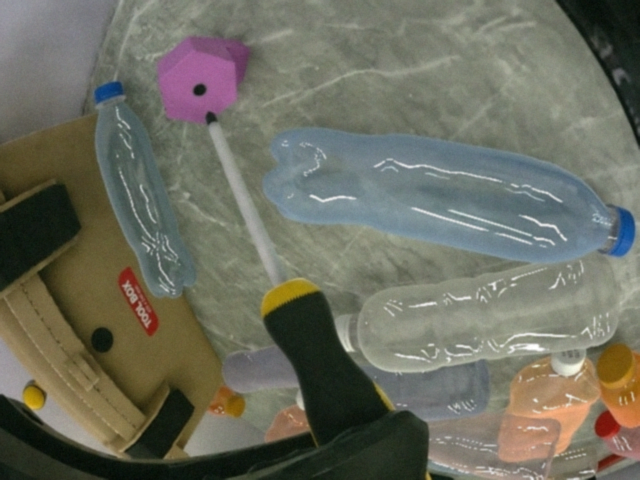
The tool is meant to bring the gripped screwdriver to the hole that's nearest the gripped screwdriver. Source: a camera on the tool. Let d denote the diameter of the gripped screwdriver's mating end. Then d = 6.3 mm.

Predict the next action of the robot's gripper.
Swing the gripped screwdriver's rear end 5° towards the camera, pivoting on its leading end. Move the gripped screwdriver 2 mm towards the camera. Then guide it straight in.
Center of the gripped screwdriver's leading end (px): [208, 112]
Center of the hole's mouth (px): [199, 90]
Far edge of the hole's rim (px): [201, 95]
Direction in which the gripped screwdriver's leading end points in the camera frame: [-0.45, -0.82, 0.35]
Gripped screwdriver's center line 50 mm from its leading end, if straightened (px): [233, 176]
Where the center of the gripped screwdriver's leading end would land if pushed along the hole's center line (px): [201, 92]
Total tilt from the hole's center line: 5°
